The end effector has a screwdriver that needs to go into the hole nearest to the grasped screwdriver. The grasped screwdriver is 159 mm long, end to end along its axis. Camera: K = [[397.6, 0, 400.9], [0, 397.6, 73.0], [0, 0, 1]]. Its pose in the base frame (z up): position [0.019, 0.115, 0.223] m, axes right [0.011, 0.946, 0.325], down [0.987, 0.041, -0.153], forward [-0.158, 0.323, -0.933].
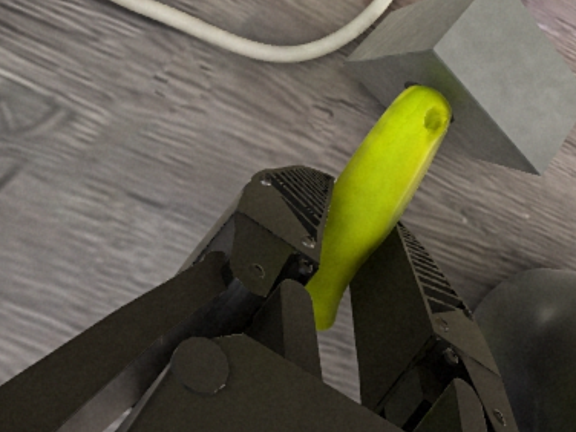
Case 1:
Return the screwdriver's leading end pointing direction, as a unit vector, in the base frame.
[-0.82, 0.57, 0.01]
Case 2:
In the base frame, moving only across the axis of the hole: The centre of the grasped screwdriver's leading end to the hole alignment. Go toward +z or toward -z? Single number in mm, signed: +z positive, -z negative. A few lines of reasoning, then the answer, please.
Move to the right ≈ 0.5 mm, along [0.64, 0.72, 0.25]
Move away from the viewer ≈ 15.8 mm, along [0.16, 0.18, -0.97]
z: 0.5 × 0.25 + 15.8 × -0.97 = -15.2 mm
So: -15.2
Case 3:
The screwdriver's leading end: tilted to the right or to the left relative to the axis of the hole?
Left
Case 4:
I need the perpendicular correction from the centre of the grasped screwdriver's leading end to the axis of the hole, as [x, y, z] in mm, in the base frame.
[2.9, 3.3, -15.2]
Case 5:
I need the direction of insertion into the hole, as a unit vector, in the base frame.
[-0.75, 0.66, 0.00]
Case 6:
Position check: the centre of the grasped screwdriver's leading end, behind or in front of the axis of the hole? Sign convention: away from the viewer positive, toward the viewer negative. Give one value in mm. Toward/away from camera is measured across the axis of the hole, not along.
-15.8
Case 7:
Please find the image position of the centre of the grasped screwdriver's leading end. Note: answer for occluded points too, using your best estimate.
(434,93)
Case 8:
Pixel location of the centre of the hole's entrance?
(428,102)
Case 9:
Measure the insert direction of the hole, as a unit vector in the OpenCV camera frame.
[0.62, -0.71, 0.33]
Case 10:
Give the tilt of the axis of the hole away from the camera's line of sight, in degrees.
71°
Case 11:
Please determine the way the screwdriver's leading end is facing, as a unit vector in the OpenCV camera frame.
[0.54, -0.79, 0.31]
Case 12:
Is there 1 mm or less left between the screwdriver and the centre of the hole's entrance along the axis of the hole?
Yes
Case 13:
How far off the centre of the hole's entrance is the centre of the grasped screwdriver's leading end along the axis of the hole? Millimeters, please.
0.7 mm
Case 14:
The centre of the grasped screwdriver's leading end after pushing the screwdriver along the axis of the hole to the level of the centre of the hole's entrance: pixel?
(435,91)
